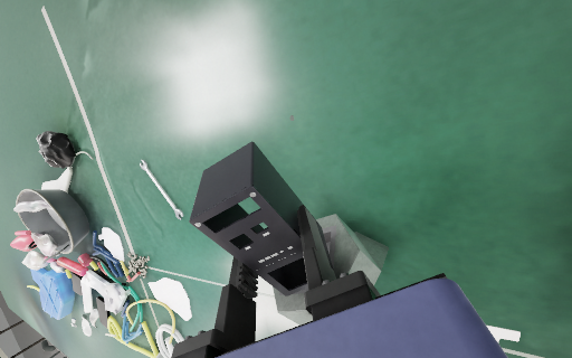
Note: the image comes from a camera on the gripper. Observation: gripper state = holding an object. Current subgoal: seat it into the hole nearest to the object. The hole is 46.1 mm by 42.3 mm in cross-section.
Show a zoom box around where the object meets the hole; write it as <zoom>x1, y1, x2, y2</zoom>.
<zoom>150, 98, 410, 358</zoom>
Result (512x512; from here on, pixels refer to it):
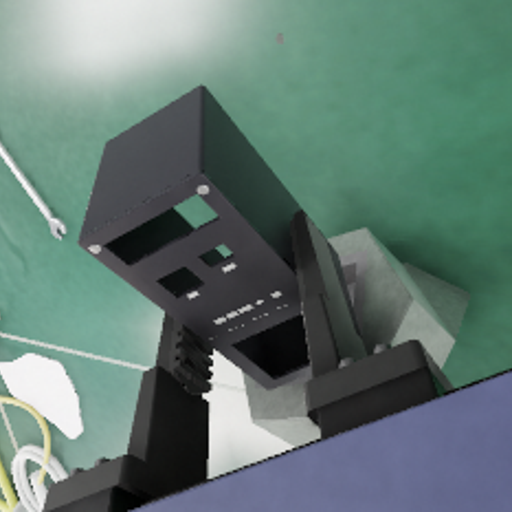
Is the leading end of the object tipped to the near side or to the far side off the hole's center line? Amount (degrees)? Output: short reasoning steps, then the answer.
Leading end at [306, 319]
50 mm back along its center line: [235, 247]
If it were straight, that would be at [219, 250]
The difference has a component of 9.7 px to the near side
At about 1.56 px/mm, that's 9.7 / 1.56 = 6.2 mm
Its back end leans asin(6.2 / 50) = 7° that way, so its leading end points to the far side
=> Far side, 7 degrees
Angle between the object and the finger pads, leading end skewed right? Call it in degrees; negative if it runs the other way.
0
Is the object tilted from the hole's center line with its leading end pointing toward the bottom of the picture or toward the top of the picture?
Down
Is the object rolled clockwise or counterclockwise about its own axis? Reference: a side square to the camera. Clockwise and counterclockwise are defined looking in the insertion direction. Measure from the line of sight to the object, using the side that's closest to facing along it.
Clockwise
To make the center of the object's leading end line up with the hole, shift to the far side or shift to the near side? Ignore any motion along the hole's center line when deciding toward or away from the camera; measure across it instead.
Far side
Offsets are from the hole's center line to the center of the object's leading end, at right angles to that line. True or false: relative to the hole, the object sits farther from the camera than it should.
False
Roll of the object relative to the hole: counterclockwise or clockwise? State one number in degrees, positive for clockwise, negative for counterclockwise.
-19
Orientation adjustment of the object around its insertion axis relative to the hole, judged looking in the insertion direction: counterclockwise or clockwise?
clockwise
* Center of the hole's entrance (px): [311, 317]
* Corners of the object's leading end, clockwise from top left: [258, 293], [339, 255], [366, 351], [268, 391]
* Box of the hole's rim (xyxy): [265, 262, 356, 375]
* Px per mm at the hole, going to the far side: 1.6
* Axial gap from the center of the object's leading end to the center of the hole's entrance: 19.4 mm
